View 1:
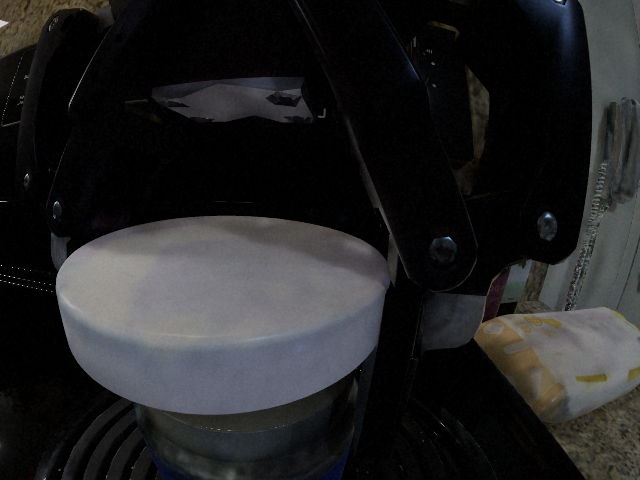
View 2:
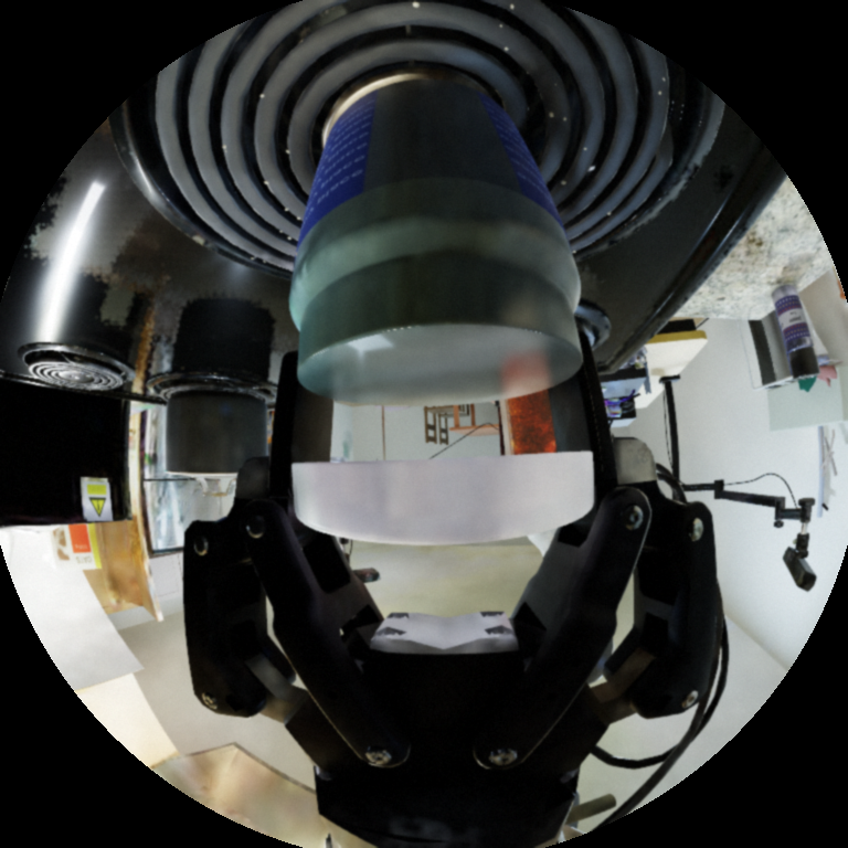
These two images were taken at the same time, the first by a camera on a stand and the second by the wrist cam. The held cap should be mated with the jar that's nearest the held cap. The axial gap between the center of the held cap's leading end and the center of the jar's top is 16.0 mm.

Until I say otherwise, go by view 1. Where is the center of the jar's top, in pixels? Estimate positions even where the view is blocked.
(242, 340)

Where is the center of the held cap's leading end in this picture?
(223, 298)

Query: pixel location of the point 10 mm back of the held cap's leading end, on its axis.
(221, 253)

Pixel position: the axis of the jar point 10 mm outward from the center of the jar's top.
(240, 307)

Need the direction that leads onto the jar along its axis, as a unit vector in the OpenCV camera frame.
[-0.08, 0.95, 0.29]

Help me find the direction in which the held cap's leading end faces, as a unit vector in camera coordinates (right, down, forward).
[-0.06, 0.96, 0.26]

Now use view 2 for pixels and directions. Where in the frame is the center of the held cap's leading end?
(441, 459)

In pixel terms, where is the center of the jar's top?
(439, 383)

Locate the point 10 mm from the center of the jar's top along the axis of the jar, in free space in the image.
(441, 431)

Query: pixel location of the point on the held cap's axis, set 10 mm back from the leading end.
(442, 503)

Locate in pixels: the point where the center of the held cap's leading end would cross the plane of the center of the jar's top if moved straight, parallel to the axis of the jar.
(437, 391)

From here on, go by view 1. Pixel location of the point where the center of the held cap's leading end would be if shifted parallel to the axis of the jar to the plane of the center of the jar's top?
(228, 356)

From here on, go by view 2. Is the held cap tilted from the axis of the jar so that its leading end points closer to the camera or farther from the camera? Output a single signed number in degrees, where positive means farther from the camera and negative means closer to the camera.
+1

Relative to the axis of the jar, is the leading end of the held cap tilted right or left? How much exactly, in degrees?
1 degree right

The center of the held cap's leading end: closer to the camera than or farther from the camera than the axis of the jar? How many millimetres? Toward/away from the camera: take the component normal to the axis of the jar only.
7.4 mm farther

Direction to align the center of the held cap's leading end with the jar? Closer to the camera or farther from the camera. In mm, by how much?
7.4 mm closer

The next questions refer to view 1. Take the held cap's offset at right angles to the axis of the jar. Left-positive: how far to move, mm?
-3.8 mm

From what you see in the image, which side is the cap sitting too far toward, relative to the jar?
The left
